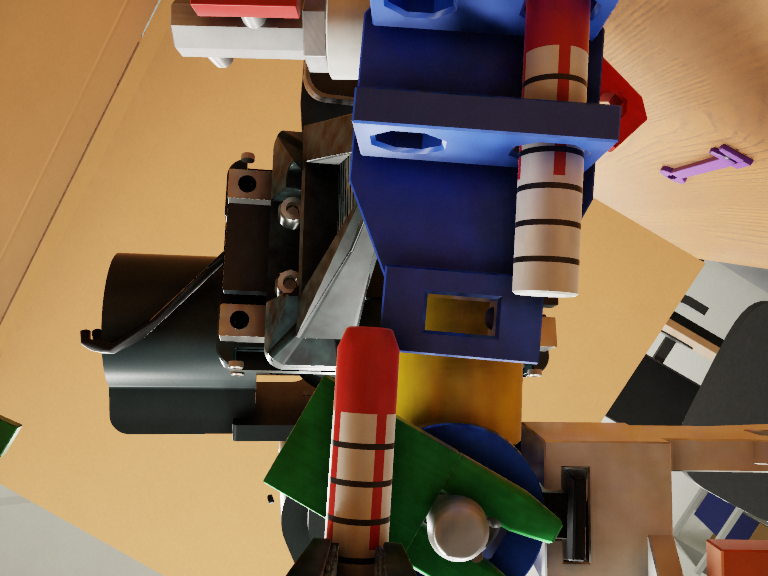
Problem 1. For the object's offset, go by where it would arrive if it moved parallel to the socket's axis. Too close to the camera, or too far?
Too far.
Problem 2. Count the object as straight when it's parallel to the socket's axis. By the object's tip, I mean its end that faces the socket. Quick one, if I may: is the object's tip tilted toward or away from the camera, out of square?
Away
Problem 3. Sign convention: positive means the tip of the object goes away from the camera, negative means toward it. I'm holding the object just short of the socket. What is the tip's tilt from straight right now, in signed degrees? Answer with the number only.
3.5
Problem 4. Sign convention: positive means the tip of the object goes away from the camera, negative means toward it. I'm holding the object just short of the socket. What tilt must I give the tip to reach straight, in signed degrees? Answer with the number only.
-3.5
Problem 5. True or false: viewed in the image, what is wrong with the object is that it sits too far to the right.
False
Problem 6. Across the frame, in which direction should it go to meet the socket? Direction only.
right
